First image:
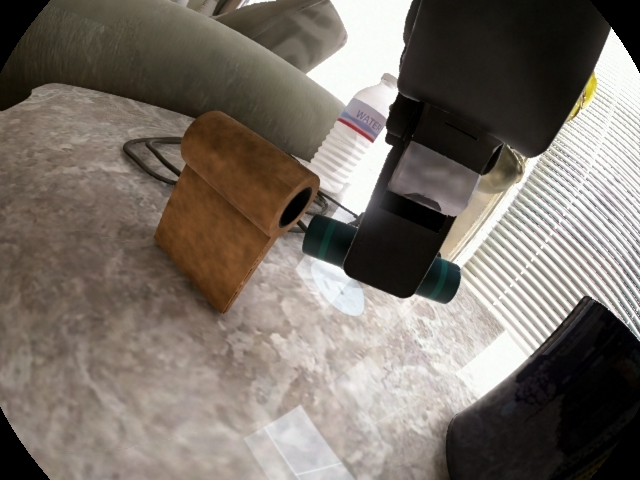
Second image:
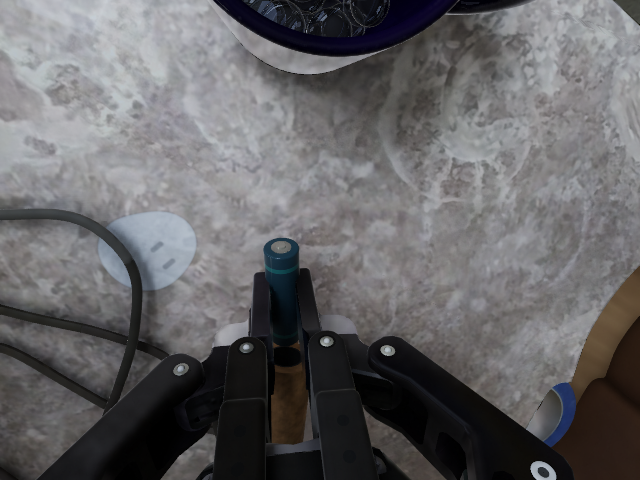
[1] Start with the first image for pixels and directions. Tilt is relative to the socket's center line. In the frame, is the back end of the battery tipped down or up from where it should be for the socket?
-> up
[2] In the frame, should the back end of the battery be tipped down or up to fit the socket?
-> down
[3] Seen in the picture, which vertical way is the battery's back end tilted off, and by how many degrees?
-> Up, 18°
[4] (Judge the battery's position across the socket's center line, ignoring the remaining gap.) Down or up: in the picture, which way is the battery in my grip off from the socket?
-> down
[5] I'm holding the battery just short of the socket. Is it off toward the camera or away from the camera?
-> It's off away from the camera.
